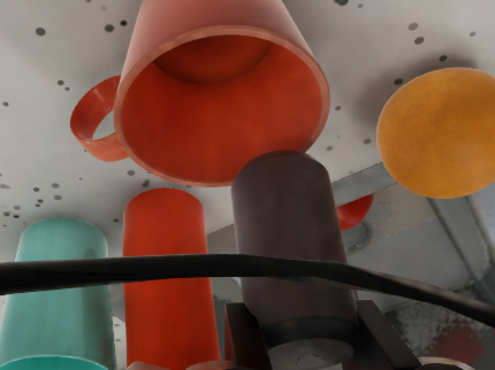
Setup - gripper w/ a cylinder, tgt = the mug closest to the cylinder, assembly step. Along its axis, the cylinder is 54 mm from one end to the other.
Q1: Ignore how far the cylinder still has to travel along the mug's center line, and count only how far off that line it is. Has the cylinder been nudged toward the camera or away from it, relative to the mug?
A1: Away from it
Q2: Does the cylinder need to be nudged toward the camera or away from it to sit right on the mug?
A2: Toward it
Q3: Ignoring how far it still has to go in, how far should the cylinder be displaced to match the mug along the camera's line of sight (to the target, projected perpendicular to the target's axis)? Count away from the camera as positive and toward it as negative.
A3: -19.2 mm
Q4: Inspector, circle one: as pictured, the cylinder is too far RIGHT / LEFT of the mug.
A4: Right
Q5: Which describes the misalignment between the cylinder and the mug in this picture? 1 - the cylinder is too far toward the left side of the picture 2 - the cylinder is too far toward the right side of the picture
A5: 2
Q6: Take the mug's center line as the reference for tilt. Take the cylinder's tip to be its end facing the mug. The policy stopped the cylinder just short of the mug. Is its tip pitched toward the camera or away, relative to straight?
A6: Its tip is pitched toward the camera.
